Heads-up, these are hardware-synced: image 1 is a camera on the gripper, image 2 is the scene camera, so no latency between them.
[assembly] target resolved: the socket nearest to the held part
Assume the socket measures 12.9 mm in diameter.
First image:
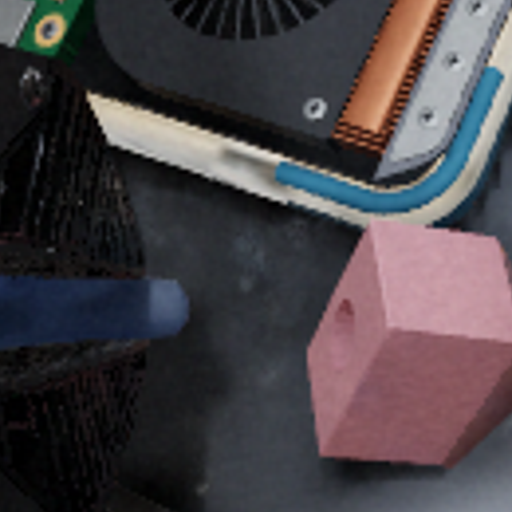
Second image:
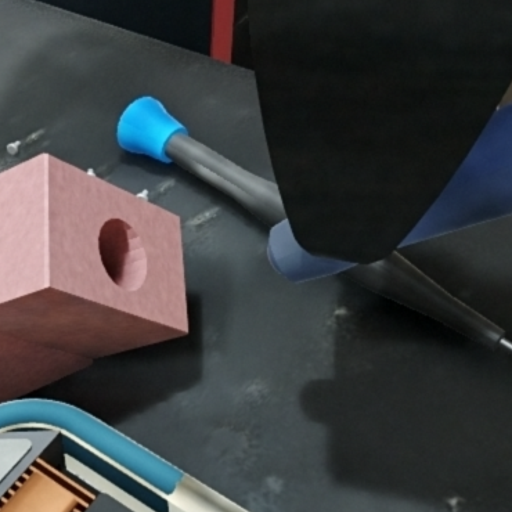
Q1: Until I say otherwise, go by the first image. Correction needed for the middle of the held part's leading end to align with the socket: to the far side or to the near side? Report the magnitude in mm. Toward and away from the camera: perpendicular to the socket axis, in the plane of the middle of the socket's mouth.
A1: 8.3 mm to the near side
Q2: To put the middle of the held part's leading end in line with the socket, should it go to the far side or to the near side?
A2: Near side
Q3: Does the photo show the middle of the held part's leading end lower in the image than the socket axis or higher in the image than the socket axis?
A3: Higher
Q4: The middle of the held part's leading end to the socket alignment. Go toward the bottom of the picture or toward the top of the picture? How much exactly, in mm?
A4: 2.0 mm down
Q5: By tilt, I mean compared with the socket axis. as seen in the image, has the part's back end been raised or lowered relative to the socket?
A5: it's been lowered.
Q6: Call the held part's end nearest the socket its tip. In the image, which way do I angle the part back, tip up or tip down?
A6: Tip down
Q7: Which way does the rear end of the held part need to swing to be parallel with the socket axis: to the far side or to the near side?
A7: Far side
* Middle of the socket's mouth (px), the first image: (342, 336)
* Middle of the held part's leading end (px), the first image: (186, 308)
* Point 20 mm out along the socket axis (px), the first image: (229, 324)
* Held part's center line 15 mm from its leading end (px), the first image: (101, 308)
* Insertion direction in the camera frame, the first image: [0.89, 0.09, 0.45]
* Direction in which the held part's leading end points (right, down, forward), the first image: [0.87, -0.03, 0.49]
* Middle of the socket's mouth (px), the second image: (123, 254)
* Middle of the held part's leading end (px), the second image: (274, 259)
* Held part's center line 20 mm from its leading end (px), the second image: (395, 209)
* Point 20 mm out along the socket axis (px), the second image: (220, 221)
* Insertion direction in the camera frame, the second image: [-0.74, 0.30, 0.60]
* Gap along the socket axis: 26.0 mm
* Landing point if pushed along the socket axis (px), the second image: (143, 298)
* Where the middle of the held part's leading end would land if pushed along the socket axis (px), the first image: (328, 324)
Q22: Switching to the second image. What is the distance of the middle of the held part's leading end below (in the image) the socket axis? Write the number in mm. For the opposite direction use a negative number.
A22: 8.3
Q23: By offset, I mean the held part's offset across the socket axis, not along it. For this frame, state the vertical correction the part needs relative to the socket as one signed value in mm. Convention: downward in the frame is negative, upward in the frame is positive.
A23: +8.3 mm
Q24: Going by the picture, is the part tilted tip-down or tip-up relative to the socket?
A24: tip-down
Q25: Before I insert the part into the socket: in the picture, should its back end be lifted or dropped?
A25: Dropped
